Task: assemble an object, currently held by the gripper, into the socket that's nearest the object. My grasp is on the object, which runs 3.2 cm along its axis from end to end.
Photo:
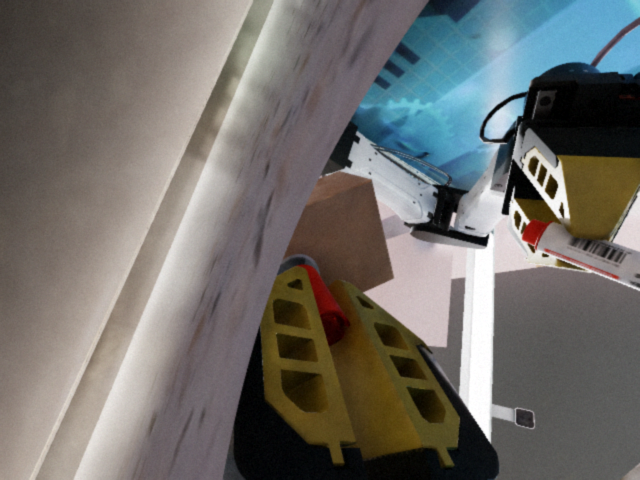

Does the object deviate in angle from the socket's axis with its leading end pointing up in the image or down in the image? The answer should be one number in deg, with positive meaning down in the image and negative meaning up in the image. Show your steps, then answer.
Leading end at (301,281)
30 mm back along its center line: (323,326)
If it were straight, that would be at (324,318)
The difference has a component of 7.6 px down in the image
At about 2.67 px/mm, that's 7.6 / 2.67 = 2.8 mm
Its back end leans asin(2.8 / 30) = 5° that way, so its leading end points up in the image
Answer: -5
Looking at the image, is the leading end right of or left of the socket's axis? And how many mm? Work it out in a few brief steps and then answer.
Leading end at (301,281), socket at (296,276)
Gap along the axis ≈ 10.1 mm
Pushed straight in, it lands at (295,271)
Its miss has a component of 1.7 px left
Scale that way ≈ 2.23 px/mm
Offset = 1.7 / 2.23 = 0.8 mm
Answer: 0.8 mm left
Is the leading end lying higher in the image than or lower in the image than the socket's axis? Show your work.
Leading end at (301,281), socket at (296,276)
Gap along the axis ≈ 10.1 mm
Pushed straight in, it lands at (295,271)
Its miss has a component of 4.4 px up in the image
Scale that way ≈ 2.09 px/mm
Offset = 4.4 / 2.09 = 2.1 mm
Answer: Higher
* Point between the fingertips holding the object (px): (310,279)
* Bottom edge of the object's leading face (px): (300,297)
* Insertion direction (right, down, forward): [-0.31, -0.29, 0.91]
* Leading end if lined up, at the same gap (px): (302,285)
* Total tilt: 6 deg
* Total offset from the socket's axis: 2.3 mm
